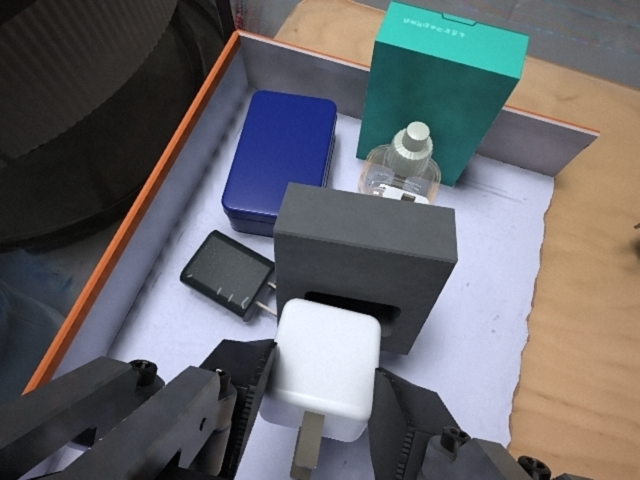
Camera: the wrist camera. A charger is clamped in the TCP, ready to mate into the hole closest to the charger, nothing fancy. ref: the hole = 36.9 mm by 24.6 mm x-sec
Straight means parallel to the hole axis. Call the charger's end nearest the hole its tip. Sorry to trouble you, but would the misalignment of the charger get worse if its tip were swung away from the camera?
Yes
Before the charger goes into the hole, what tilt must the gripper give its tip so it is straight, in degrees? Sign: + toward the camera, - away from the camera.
+6.2°
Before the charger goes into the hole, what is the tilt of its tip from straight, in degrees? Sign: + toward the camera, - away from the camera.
-6.2°
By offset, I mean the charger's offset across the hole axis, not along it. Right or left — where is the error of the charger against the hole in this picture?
Left
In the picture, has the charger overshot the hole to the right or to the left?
It has overshot to the left.
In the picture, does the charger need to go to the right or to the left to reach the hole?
It needs to go to the right.
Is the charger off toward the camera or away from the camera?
toward the camera
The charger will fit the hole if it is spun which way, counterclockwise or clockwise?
counterclockwise
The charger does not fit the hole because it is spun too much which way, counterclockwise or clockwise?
clockwise
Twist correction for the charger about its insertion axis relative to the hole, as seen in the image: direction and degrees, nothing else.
counterclockwise 4.9°
